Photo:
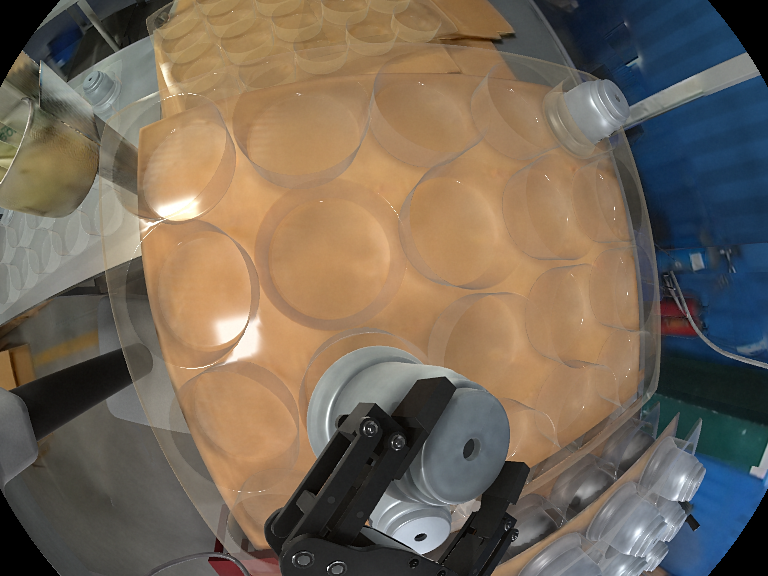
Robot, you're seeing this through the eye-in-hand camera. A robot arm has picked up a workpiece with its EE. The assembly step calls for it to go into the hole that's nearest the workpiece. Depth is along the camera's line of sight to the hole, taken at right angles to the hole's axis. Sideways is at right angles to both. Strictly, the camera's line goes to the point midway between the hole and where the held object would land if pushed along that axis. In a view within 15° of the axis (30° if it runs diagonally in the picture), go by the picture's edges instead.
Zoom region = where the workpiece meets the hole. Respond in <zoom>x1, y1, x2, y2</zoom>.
<zoom>250, 226, 600, 576</zoom>
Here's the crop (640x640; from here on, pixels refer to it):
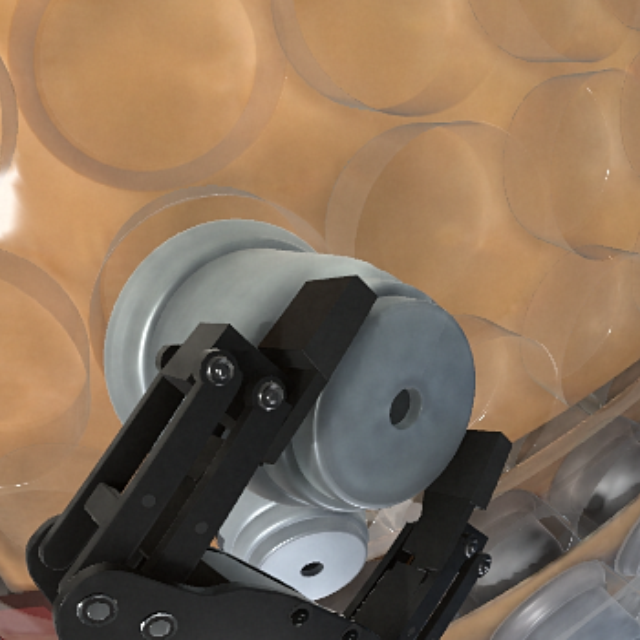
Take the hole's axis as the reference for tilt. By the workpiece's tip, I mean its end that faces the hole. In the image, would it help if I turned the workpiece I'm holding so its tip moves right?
Yes
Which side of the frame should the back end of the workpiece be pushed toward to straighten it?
Left
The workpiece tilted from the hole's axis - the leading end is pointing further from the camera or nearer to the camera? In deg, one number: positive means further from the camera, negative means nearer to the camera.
7
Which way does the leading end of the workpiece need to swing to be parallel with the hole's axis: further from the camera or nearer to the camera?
nearer
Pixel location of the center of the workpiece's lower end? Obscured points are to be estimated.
(236, 351)
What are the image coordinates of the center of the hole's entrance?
(223, 325)
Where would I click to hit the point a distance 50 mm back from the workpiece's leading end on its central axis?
(321, 382)
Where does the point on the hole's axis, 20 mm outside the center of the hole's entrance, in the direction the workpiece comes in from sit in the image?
(233, 347)
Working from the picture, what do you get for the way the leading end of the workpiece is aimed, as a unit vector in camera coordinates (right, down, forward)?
[-0.46, 0.21, 0.86]
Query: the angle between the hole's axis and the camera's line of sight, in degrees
25°
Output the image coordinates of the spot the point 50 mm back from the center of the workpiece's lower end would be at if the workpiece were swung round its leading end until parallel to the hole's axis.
(274, 430)
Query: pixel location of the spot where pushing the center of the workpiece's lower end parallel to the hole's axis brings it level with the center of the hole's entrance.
(224, 326)
